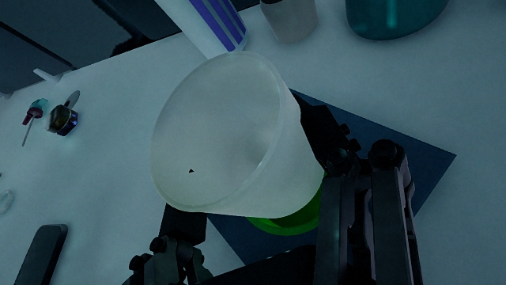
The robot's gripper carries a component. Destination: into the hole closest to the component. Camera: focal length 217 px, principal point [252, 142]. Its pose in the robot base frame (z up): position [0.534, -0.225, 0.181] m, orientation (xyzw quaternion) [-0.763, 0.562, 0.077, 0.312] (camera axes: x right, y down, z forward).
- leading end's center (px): [274, 165]
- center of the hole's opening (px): [283, 170]
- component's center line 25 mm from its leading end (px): [258, 155]
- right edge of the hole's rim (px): [339, 161]
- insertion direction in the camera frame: [0.47, 0.39, 0.79]
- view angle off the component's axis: 29.7°
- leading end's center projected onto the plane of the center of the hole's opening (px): [275, 166]

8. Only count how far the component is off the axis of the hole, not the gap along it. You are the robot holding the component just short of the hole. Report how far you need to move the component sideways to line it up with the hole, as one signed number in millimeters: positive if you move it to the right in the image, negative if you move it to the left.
+5.8 mm

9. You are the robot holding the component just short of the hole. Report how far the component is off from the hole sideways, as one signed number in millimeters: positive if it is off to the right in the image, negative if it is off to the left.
-5.8 mm

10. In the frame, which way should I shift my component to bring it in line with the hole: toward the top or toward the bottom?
bottom

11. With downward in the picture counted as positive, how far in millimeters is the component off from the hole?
-4.3 mm

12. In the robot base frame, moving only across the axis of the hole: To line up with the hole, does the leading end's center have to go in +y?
no

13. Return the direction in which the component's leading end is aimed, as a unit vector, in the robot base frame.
[0.05, -0.02, -1.00]

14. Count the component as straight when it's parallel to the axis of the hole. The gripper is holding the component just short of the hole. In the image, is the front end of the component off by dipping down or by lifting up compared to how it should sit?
up

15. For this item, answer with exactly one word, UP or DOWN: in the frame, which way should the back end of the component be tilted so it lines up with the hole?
UP

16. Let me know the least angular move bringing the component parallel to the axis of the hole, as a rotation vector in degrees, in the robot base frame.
[1, 3, 0]

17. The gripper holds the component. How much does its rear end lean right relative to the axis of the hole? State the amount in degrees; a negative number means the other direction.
-2.5

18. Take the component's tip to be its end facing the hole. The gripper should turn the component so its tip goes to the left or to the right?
So the tip goes to the left.
